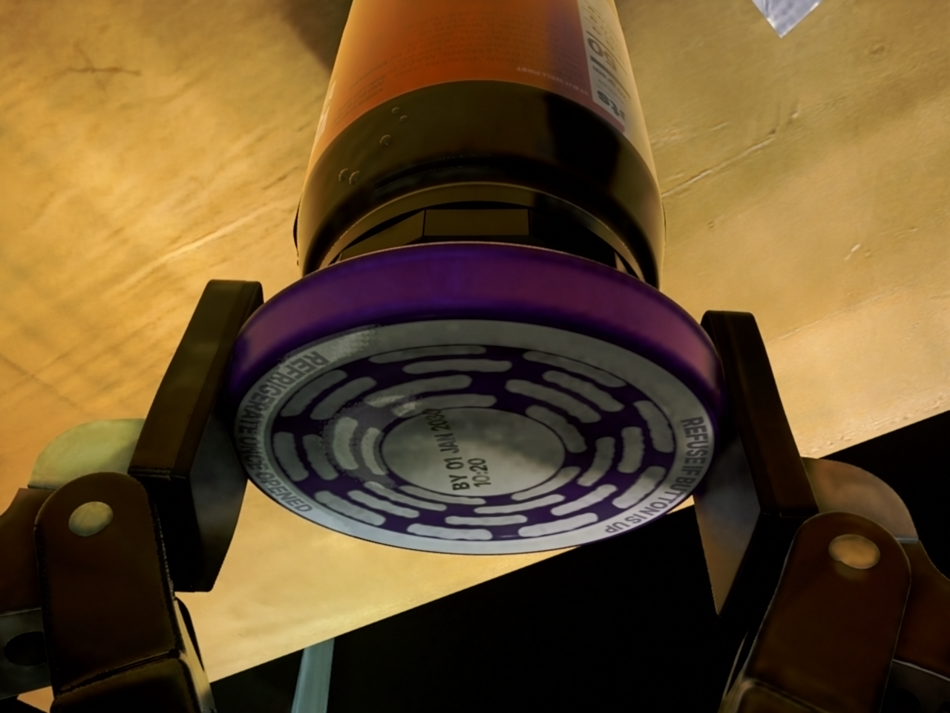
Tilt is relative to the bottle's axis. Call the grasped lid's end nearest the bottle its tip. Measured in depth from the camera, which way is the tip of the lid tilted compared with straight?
Toward the camera

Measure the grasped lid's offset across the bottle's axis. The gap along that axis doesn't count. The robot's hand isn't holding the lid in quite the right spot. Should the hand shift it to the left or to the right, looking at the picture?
It should shift it to the right.

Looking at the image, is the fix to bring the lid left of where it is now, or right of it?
The fix is to bring it right.

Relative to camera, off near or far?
Near

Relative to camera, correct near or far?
Far
